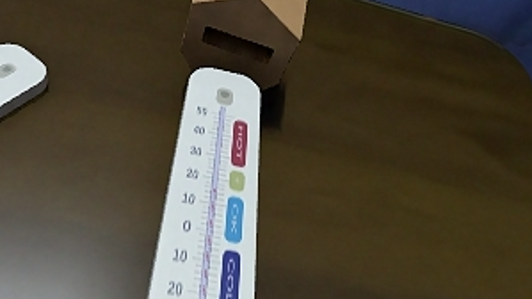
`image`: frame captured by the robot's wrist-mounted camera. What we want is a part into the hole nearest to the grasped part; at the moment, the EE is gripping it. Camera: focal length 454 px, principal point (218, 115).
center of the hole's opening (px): (237, 45)
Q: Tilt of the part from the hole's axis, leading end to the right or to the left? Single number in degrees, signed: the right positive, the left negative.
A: -7
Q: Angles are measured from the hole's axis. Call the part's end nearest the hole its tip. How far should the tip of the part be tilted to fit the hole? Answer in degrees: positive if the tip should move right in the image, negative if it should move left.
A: +7°
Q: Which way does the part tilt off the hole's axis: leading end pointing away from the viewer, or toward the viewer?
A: away
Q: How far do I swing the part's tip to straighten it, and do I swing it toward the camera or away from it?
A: 2°, toward the camera
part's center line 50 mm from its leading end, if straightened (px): (196, 169)
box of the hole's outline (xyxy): [200, 25, 275, 64]
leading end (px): (224, 77)
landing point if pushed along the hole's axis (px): (230, 58)
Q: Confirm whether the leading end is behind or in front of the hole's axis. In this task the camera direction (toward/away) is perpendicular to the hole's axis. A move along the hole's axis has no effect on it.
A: behind
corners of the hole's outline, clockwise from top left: (205, 25), (275, 49), (267, 64), (200, 41)
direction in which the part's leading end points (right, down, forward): [0.08, -0.73, 0.68]
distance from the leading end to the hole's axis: 8.4 mm
